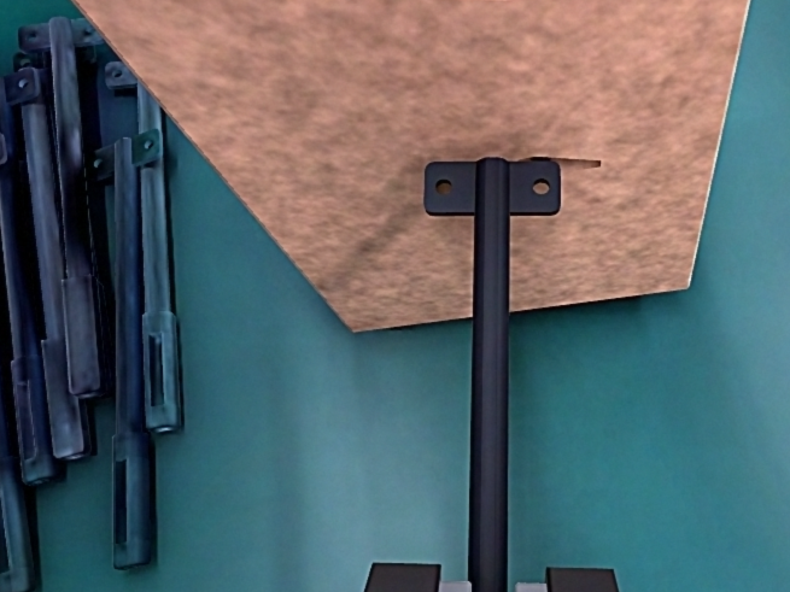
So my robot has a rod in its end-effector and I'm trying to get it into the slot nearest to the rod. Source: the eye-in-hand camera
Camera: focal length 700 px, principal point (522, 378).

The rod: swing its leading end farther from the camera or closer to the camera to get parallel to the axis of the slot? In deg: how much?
9 degrees farther

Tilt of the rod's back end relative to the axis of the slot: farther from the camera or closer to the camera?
farther

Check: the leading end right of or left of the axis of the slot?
left

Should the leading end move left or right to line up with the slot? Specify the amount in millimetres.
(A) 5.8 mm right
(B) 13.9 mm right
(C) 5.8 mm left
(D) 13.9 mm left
A

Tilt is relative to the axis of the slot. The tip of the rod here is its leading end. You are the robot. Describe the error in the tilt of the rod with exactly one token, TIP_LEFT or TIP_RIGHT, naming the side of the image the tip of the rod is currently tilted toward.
TIP_RIGHT

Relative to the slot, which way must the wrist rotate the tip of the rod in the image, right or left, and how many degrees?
Left, 5 degrees

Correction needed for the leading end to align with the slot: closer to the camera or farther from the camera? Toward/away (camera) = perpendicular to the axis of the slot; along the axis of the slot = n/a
farther

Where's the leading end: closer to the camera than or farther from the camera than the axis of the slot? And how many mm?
6.0 mm closer

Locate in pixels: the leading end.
(492, 162)

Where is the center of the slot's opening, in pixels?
(534, 166)

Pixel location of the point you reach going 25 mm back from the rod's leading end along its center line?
(490, 342)

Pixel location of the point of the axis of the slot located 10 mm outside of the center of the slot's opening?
(541, 226)

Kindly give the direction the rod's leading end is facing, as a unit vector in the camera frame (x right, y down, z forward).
[0.00, -0.98, 0.21]

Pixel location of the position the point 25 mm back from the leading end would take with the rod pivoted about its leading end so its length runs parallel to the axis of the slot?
(506, 330)

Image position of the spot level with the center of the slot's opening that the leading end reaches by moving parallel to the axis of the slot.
(490, 142)
